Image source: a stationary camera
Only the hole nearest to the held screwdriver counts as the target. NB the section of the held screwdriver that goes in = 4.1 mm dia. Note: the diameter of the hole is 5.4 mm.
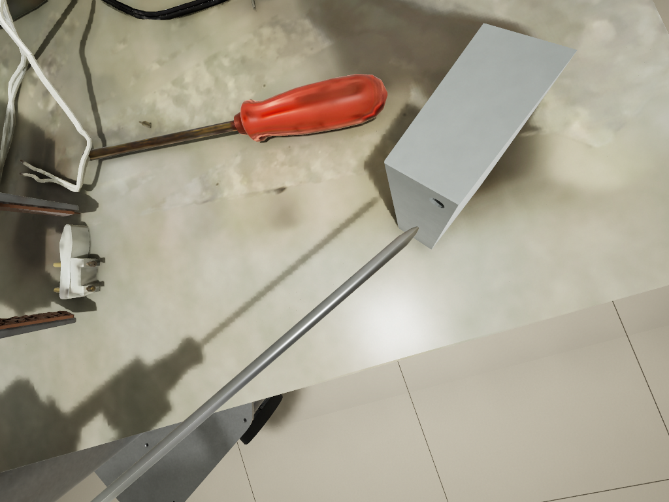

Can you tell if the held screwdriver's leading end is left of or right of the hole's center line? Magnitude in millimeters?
left, 0.1 mm

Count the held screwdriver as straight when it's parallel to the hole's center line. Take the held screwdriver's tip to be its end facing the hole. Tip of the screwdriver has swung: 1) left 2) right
2

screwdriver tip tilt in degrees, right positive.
12

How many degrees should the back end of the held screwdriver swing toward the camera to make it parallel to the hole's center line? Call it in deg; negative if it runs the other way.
-8

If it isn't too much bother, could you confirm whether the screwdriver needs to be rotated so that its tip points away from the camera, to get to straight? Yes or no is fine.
No
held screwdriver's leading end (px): (417, 227)
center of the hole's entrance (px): (436, 202)
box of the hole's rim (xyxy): [428, 197, 444, 208]
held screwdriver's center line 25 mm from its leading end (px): (357, 279)
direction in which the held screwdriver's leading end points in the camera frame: [0.76, -0.65, 0.01]
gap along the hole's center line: 9.4 mm
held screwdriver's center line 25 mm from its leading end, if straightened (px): (369, 291)
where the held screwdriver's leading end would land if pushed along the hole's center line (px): (436, 202)
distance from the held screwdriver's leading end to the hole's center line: 0.1 mm
